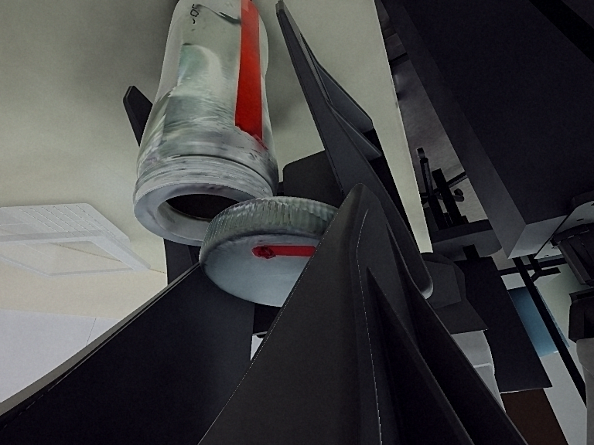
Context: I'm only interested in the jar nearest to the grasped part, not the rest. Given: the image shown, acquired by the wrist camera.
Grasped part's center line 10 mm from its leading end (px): (286, 277)
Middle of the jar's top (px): (208, 221)
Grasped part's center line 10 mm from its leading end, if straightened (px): (291, 279)
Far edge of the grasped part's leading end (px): (279, 282)
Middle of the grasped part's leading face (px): (288, 249)
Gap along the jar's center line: 13 mm
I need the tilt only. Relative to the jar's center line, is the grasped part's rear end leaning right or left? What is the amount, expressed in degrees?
10° left
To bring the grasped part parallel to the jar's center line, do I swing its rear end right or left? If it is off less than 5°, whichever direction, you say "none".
Right
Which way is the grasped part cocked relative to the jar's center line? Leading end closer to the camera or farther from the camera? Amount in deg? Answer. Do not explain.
7° farther
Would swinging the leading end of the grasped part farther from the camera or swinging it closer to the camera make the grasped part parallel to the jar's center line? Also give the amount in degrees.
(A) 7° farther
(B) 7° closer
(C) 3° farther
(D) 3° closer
B
